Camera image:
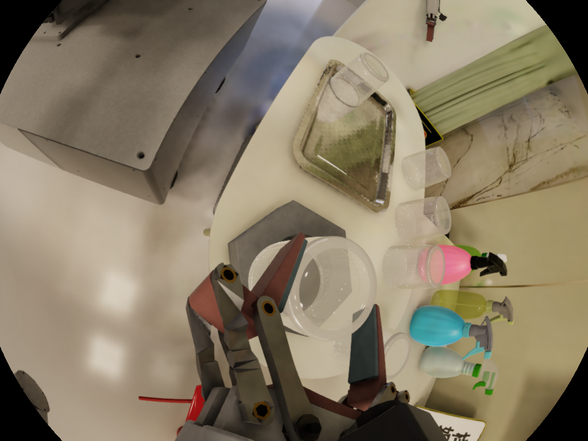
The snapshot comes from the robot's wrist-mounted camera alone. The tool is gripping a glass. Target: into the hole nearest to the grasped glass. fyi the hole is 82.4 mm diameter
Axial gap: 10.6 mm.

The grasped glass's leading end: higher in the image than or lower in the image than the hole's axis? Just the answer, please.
lower
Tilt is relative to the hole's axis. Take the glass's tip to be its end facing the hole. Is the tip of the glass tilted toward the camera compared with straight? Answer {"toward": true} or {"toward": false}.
{"toward": false}
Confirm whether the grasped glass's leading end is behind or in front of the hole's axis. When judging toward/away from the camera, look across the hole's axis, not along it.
in front
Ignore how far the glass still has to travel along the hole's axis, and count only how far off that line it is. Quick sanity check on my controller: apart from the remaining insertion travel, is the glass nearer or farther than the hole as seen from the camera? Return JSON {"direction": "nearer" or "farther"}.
{"direction": "nearer"}
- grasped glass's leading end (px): (287, 281)
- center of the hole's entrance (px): (302, 271)
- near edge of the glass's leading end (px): (248, 274)
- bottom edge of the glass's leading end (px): (281, 320)
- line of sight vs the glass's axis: 20 degrees
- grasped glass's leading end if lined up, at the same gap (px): (306, 271)
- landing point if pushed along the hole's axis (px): (283, 280)
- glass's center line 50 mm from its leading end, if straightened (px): (314, 287)
